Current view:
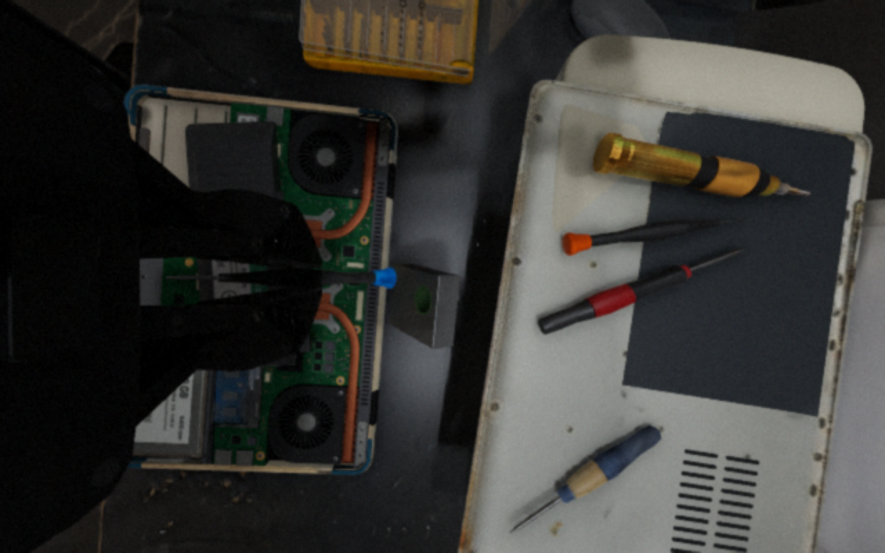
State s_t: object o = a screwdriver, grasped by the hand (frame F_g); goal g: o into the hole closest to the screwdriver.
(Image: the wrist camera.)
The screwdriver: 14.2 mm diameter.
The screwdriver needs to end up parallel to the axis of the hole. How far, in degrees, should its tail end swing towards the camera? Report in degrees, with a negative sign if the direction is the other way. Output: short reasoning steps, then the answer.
If it were straight, the screwdriver would be seen about 61° from end-on
It's seen about 64° from end-on
Its tail end leans 64 - 61 = 3° farther from the camera, so its leading end points closer to the camera
Answer: 3

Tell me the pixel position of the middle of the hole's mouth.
(422, 300)

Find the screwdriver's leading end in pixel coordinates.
(392, 277)

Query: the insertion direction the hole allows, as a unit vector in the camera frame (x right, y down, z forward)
[0.79, -0.01, 0.62]

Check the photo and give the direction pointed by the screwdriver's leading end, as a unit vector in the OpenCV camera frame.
[0.82, 0.00, 0.57]

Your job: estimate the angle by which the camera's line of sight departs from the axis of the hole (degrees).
56 deg

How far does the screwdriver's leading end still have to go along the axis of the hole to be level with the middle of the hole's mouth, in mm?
23.8 mm

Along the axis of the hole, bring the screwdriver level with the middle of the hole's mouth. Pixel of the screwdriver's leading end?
(421, 277)
